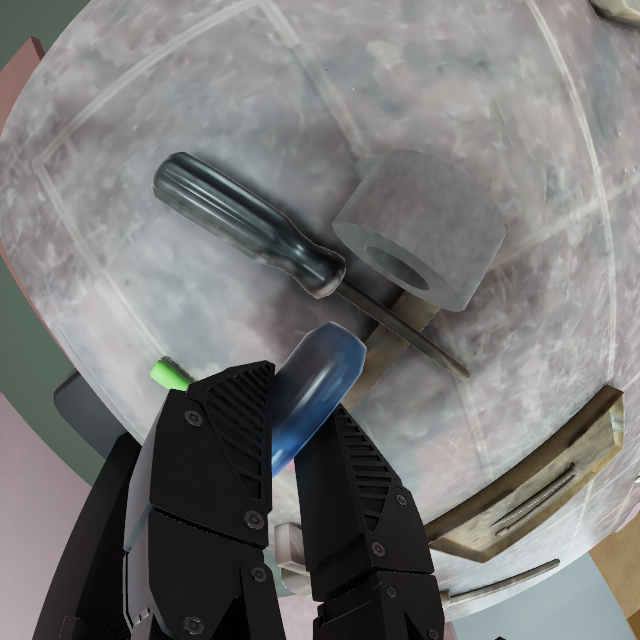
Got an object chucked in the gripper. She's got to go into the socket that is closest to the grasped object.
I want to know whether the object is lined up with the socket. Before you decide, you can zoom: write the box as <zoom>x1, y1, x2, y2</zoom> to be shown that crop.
<zoom>180, 160, 510, 490</zoom>
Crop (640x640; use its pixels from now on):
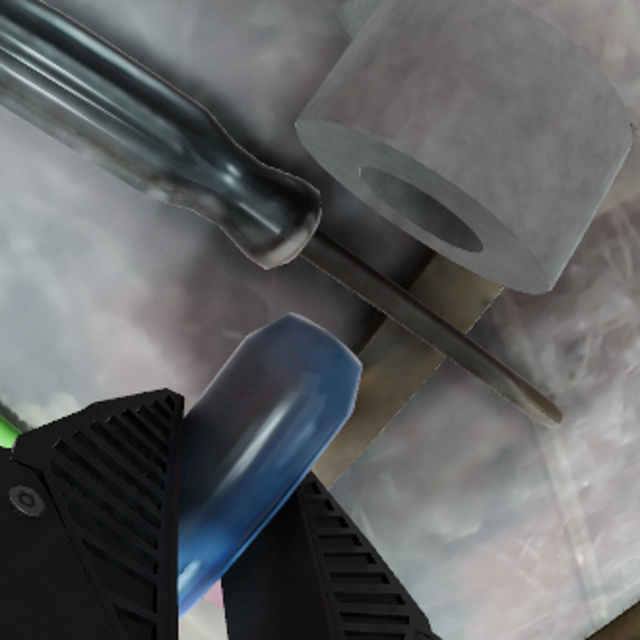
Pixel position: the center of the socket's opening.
[420, 210]
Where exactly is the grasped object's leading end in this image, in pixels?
[330, 333]
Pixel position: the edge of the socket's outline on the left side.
[358, 170]
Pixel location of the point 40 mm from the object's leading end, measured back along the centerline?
[204, 497]
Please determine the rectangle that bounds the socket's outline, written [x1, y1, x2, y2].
[358, 166, 482, 252]
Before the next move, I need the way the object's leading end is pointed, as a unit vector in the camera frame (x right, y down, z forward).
[0.58, -0.79, -0.20]
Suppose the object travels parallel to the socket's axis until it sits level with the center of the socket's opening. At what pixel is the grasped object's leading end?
[412, 209]
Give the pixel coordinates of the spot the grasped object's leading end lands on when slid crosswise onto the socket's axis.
[336, 337]
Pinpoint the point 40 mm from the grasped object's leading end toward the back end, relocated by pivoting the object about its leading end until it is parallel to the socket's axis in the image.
[205, 514]
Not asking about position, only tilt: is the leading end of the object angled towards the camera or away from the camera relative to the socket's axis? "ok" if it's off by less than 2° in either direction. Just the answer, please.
Towards
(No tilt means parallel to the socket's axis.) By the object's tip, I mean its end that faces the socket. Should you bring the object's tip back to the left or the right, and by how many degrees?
The left, 3.1°
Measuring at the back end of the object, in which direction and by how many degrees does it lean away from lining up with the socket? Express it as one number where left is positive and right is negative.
+3.1°
